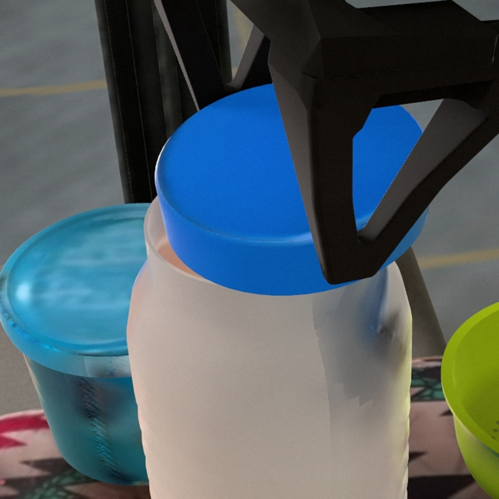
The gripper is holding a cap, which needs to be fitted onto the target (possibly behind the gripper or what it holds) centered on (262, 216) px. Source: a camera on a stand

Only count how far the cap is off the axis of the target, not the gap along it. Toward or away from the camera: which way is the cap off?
Toward the camera
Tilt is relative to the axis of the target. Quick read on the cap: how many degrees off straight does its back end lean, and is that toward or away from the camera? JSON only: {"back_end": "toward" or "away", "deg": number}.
{"back_end": "toward", "deg": 6}
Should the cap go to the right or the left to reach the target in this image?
The left
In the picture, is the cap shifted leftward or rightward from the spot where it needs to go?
It's shifted rightward.
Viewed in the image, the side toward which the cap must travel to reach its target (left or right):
Left
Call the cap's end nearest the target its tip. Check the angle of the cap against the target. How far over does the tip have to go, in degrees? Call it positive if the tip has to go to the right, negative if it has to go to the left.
-4°
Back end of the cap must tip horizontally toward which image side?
Right
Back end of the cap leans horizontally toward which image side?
Left
